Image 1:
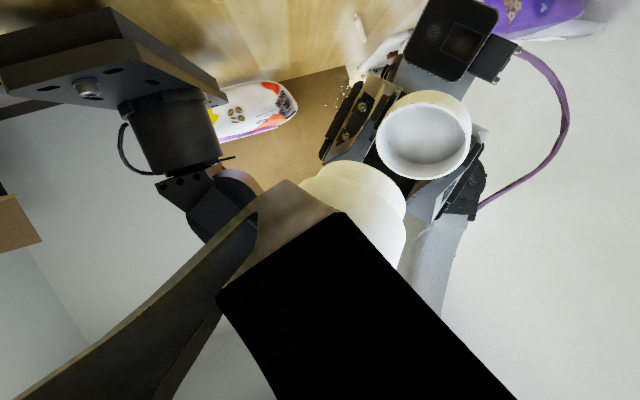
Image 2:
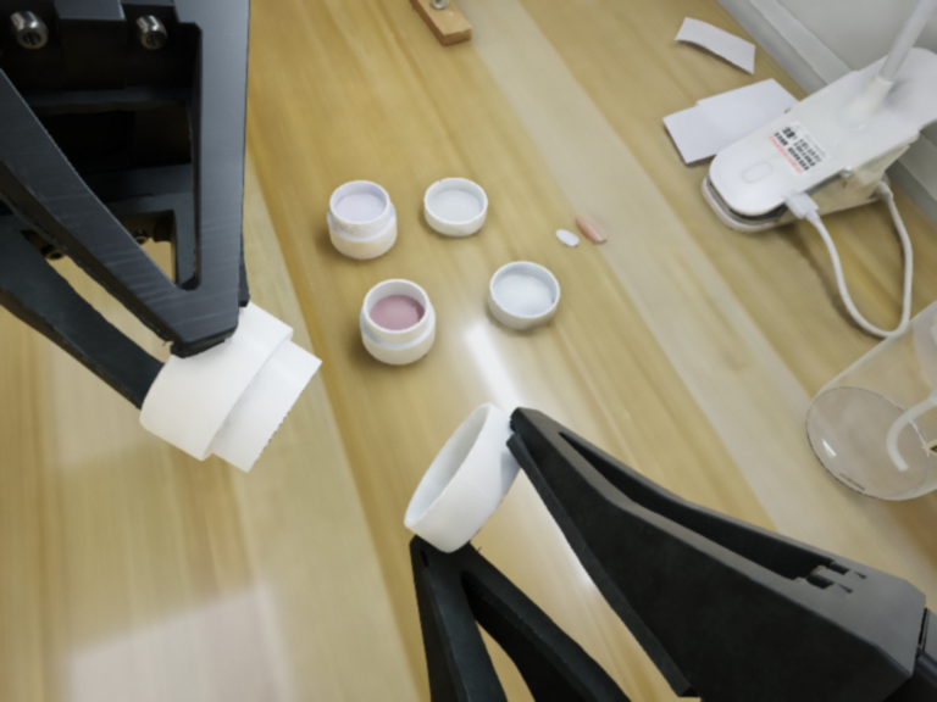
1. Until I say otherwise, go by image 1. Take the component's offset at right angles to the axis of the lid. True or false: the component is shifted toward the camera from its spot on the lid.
False
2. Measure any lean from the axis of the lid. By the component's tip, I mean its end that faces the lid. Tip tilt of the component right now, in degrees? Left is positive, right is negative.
-2°
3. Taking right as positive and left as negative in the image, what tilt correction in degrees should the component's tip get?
-2°
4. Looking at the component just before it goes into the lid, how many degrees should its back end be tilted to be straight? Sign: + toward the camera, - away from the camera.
+4°
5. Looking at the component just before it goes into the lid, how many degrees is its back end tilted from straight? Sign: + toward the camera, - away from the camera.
-4°
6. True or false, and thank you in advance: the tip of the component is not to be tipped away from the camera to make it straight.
False
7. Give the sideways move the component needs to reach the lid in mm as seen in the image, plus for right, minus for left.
+12 mm
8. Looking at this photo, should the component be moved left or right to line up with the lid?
It should be moved right.
